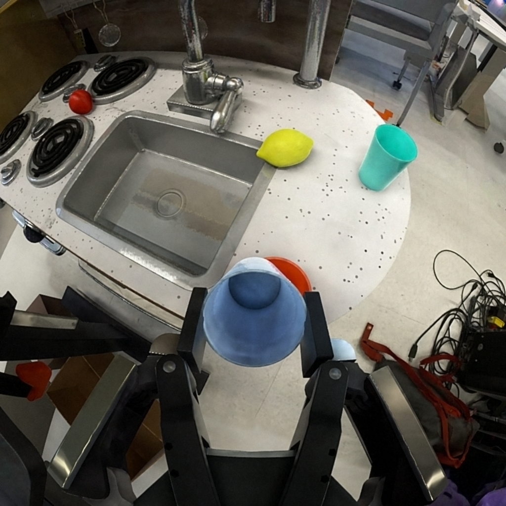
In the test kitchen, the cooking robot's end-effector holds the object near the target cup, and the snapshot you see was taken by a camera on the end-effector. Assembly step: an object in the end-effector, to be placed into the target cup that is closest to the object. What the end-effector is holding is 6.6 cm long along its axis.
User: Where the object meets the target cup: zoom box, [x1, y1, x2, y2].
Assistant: [160, 180, 350, 370]
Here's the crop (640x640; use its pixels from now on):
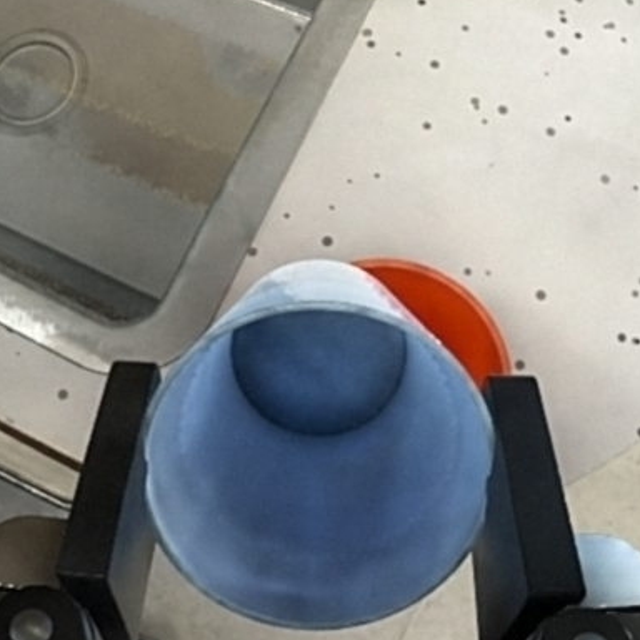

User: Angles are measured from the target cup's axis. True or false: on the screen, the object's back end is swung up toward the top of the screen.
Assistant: False

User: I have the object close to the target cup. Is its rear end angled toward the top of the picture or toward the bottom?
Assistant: Bottom

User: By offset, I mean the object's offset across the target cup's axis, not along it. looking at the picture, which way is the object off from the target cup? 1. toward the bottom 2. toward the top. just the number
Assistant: 2

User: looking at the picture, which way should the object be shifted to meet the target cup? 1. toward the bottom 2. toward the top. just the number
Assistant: 1
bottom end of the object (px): (318, 350)
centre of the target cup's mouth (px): (383, 384)
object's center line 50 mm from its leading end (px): (317, 436)
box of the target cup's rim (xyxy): [262, 267, 503, 505]
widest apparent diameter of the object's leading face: 184 px
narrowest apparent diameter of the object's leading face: 177 px
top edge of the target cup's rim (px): (381, 266)
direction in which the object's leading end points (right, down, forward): [0.01, -0.14, 0.99]

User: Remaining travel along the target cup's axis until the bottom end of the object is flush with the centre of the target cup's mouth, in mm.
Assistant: Can't tell exactly when looking along the axis: roughly 3 to 23 mm. A side view would settle it.
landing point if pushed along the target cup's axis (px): (318, 361)
